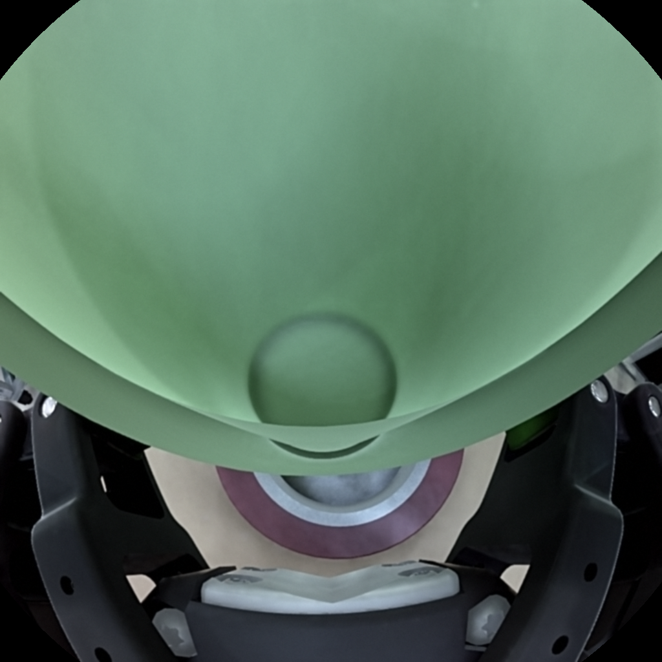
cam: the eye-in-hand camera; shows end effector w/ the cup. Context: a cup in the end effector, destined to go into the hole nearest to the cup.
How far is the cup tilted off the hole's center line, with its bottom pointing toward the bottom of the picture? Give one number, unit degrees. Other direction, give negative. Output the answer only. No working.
+4
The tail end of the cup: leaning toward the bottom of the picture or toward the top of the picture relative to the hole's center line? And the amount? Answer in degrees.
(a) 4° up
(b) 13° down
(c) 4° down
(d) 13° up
a
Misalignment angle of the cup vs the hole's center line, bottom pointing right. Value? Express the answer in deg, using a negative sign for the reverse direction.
+1
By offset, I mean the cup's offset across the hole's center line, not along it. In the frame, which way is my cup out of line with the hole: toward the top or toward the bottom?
top
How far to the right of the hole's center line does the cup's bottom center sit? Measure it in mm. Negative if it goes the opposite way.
-8.4
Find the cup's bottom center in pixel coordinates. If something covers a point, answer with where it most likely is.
(322, 381)
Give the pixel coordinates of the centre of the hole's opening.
(341, 431)
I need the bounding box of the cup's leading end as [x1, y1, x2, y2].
[247, 316, 396, 458]
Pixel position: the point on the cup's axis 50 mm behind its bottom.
(320, 321)
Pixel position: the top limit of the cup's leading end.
(323, 316)
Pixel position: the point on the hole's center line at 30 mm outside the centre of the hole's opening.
(346, 423)
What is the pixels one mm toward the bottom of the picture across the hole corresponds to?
2.3
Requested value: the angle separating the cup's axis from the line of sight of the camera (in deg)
19°
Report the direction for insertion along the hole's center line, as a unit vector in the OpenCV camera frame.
[-0.03, 0.42, 0.91]
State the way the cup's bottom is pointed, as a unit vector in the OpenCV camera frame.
[-0.02, 0.49, 0.87]
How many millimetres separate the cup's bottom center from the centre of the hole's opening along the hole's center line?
Can't tell exactly from nearly end-on: roughly 0 to 9 mm. A side view would help.
